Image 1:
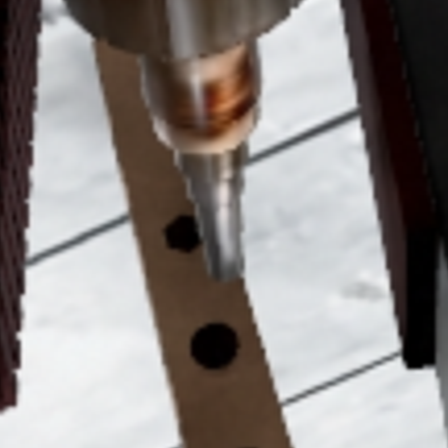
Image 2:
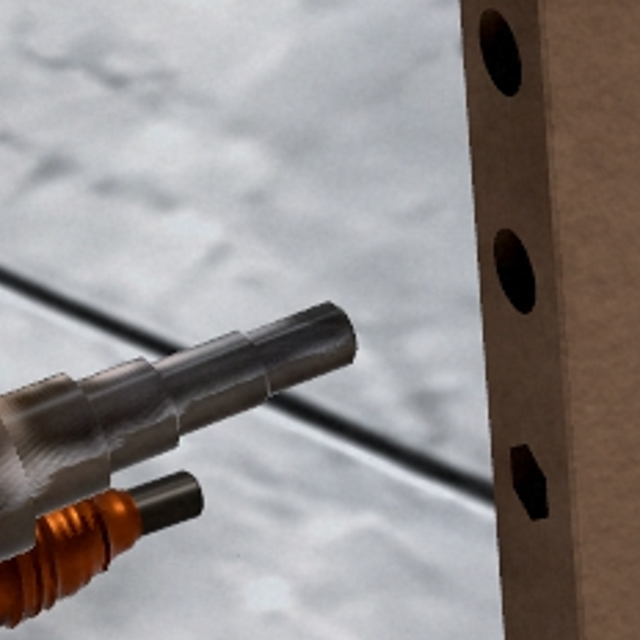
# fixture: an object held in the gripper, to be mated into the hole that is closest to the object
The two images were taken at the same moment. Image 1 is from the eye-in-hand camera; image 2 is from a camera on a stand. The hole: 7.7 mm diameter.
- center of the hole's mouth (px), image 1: [214, 345]
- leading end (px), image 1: [226, 268]
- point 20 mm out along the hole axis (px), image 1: [203, 271]
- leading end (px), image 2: [345, 330]
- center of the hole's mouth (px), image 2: [514, 270]
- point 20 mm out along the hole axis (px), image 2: [304, 332]
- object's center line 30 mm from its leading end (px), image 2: [24, 454]
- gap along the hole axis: 1.44 cm
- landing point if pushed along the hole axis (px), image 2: [496, 285]
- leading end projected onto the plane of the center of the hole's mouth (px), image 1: [233, 321]

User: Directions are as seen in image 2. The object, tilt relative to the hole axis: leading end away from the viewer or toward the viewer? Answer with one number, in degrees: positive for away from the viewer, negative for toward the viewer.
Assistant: -4

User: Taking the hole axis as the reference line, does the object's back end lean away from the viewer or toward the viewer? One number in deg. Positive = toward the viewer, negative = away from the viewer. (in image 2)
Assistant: -4

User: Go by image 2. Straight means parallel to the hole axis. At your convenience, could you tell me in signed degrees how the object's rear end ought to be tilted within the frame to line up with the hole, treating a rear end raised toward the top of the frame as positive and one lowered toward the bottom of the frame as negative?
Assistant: +5°

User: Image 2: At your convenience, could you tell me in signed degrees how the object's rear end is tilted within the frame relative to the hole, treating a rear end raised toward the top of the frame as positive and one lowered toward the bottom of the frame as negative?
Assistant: -5°

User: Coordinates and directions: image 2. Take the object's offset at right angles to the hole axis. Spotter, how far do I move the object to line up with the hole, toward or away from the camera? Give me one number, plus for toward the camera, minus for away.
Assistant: +4.8 mm

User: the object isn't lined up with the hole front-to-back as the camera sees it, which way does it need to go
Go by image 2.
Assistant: forward, toward the camera

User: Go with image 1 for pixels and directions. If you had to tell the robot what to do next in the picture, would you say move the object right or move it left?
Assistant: I'd say move it left.

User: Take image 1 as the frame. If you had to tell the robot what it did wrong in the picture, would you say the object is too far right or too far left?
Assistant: I'd say it's too far right.
